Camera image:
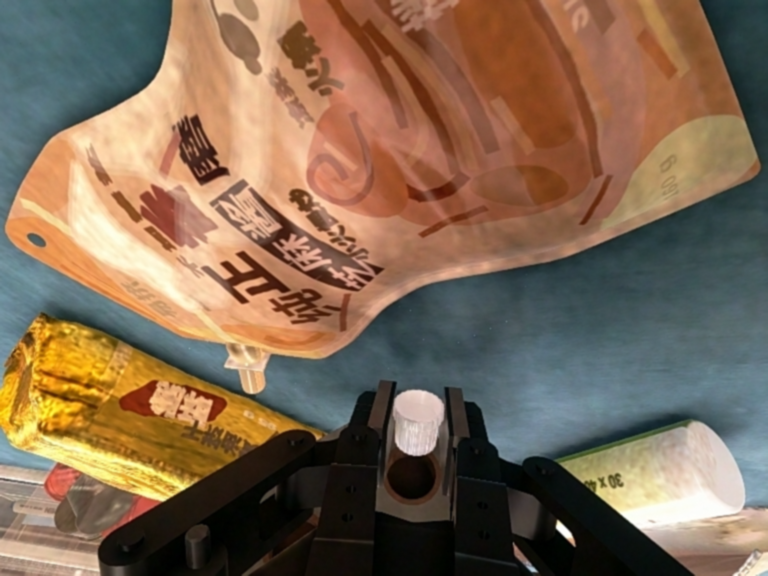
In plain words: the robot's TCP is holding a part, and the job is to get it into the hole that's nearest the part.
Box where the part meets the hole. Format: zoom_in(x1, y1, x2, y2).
zoom_in(350, 380, 490, 520)
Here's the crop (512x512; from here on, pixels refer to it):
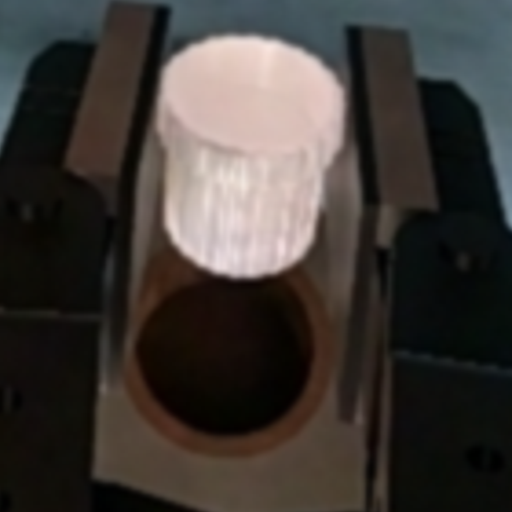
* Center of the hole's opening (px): [224, 340]
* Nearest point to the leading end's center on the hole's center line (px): [241, 255]
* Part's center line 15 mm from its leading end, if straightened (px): [249, 168]
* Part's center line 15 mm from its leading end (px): [249, 111]
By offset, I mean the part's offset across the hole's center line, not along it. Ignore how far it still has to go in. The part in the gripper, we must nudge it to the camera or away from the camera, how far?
To the camera, 3.1 mm.
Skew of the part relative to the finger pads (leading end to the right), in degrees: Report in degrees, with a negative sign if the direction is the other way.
0.0
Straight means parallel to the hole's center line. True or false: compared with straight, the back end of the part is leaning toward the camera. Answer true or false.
false
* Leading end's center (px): [238, 224]
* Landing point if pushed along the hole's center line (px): [221, 312]
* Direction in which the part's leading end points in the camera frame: [-0.04, 0.90, 0.43]
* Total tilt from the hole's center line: 25.9°
